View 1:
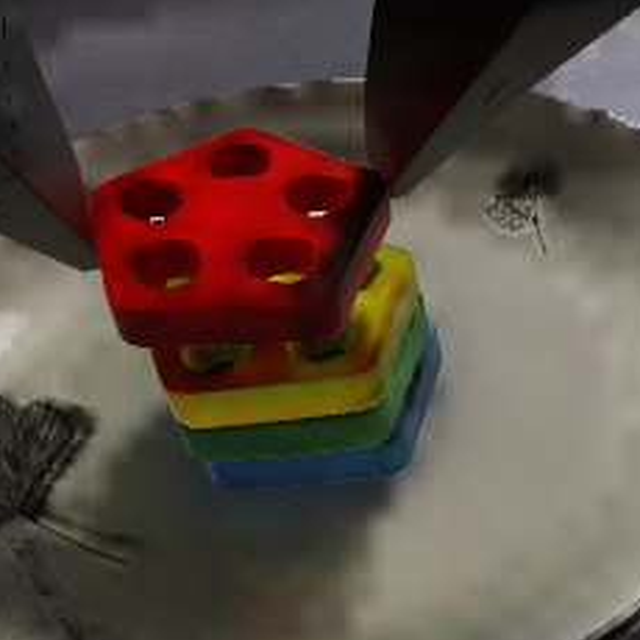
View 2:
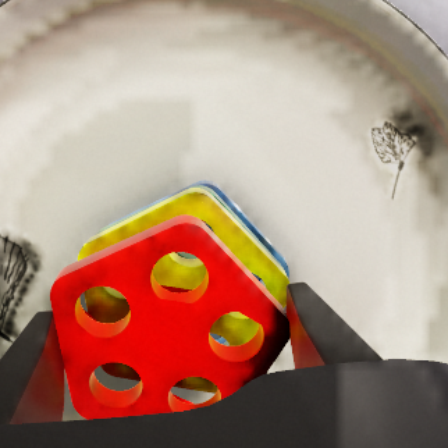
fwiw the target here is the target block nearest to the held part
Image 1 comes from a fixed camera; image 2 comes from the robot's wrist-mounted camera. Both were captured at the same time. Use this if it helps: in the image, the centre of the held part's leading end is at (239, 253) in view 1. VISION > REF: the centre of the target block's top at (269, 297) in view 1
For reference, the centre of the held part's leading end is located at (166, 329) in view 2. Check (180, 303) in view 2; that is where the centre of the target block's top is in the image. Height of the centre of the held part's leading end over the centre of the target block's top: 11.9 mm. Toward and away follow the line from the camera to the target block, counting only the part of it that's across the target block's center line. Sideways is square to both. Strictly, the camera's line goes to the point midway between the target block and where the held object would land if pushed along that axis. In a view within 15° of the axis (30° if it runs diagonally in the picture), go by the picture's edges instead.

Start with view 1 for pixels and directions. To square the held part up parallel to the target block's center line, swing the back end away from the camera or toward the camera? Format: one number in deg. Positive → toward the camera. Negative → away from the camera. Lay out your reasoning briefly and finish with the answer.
If it were straight, the held part would be seen about 57° from end-on
It's seen about 53° from end-on
Its back end leans 57 - 53 = 4° toward the camera, so its leading end points away from the camera
So: -4
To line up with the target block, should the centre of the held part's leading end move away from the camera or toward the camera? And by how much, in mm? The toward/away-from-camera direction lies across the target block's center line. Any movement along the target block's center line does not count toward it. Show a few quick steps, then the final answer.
View 1: leading end at (239, 253), target block at (269, 297)
View 2: leading end at (166, 329), target block at (180, 303)
Let g be the gap along the axis, d the offset away from view 1's camera, and s the offset to the right in view 1
s ≈ -3.0 mm
In view 1 it looks 8.3 mm out along the axis: 0.81 g + 0.58 d + 0.01 s = 8.3
In view 2 it looks 6.5 mm out along the axis: 0.33 g - 0.94 d - 0.12 s = 6.5
Solving: g = 12.0 mm, d = -2.3 mm
So: Away, 2.3 mm
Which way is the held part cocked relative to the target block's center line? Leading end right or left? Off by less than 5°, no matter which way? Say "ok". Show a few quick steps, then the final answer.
Leading end at (239, 253)
10 mm back along its center line: (228, 204)
If it were straight, that would be at (225, 203)
The difference has a component of 2.3 px right
At about 5.85 px/mm, that's 2.3 / 5.85 = 0.4 mm
Its back end leans asin(0.4 / 10) = 2° that way, so its leading end points left
So: ok
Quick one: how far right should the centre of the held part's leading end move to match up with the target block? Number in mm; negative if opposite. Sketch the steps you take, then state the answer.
Leading end at (239, 253), target block at (269, 297)
Gap along the axis ≈ 11.9 mm
Pushed straight on, it lands at (255, 308)
Its miss has a component of 16.6 px left
Scale that way ≈ 5.47 px/mm
Offset = 16.6 / 5.47 = 3.0 mm
So: 3.0
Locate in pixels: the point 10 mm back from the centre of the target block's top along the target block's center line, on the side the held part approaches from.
(256, 251)
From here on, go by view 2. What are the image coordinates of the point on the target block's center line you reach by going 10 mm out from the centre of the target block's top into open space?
(179, 317)
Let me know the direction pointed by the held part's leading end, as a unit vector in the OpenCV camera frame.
[0.06, -0.34, 0.94]
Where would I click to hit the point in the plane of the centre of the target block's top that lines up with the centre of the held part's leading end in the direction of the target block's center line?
(168, 312)
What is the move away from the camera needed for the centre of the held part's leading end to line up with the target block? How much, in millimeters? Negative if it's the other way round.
-2.8
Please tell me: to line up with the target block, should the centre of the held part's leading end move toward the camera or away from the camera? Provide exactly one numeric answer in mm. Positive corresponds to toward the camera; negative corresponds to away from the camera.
2.8
